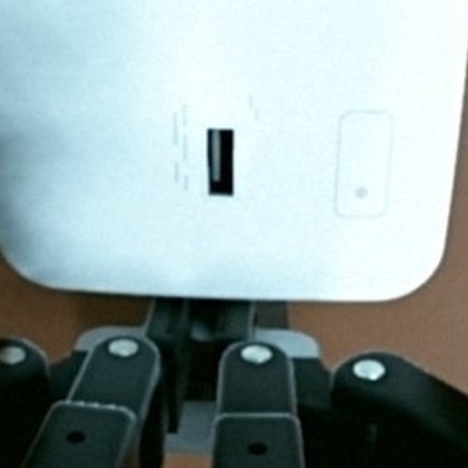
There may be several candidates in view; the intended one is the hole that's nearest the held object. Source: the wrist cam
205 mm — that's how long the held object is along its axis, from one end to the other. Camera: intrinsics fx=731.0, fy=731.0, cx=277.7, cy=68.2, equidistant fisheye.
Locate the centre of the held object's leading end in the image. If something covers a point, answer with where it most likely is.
(208, 330)
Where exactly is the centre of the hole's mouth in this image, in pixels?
(211, 366)
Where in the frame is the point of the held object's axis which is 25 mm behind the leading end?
(206, 235)
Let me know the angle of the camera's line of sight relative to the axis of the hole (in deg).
54.3
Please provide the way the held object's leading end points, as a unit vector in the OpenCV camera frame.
[-0.03, 0.96, 0.28]
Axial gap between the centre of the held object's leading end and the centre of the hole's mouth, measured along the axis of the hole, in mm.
9.9 mm
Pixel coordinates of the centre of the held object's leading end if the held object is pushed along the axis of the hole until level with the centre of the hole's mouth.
(210, 366)
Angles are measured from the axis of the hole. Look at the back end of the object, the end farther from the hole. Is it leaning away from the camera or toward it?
Toward it
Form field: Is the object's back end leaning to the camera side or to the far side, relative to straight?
The back end leans 4.2° to the camera side.
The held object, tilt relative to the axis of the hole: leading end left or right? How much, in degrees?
0.6 degrees left
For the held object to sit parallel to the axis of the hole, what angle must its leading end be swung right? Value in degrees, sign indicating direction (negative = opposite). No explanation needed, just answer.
0.6
